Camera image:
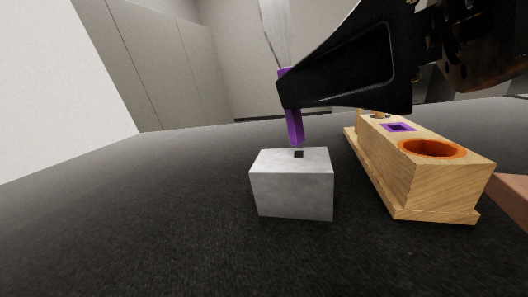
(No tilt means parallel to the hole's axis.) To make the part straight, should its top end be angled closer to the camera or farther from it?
It should be angled closer to the camera.

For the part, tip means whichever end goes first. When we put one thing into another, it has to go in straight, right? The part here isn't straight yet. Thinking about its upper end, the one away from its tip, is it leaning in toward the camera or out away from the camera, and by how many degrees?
Out away from the camera, 2 degrees.

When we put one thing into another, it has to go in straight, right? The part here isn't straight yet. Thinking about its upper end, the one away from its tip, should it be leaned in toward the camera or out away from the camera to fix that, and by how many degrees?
In toward the camera, 2 degrees.

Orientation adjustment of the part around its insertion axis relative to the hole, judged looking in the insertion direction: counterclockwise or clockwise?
counterclockwise

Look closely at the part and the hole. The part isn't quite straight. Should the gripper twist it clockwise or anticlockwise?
anticlockwise

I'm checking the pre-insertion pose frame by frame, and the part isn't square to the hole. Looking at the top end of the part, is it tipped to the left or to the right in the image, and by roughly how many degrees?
To the left, about 4°
